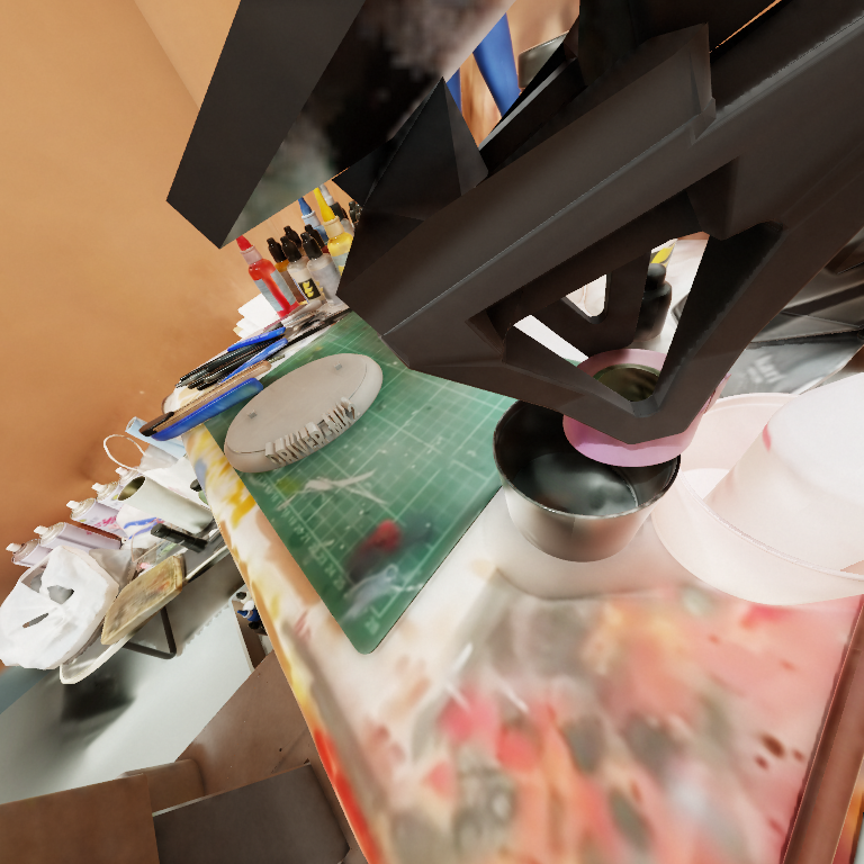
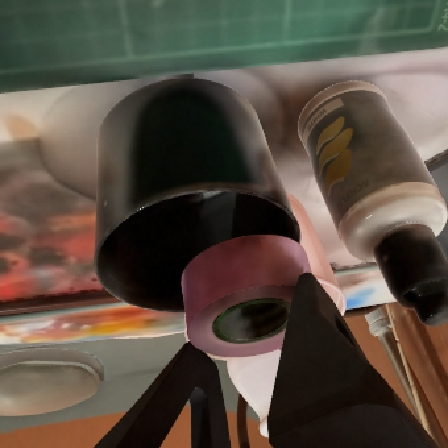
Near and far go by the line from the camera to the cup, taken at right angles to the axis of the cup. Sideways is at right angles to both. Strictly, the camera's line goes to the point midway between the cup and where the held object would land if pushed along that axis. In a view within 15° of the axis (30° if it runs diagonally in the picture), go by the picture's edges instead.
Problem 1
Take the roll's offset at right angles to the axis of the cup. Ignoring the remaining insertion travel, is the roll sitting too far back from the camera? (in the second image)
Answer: Yes.
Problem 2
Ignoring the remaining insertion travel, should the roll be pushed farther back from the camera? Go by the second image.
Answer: No.
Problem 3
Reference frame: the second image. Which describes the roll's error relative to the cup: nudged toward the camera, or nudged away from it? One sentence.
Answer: It's nudged away from the camera.
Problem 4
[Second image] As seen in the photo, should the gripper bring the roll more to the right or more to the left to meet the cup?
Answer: It should bring it more to the left.
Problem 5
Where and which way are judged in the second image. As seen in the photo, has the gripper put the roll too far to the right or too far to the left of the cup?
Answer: It has put it too far to the right.
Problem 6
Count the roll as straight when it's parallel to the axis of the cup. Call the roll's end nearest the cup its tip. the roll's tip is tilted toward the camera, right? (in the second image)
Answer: no
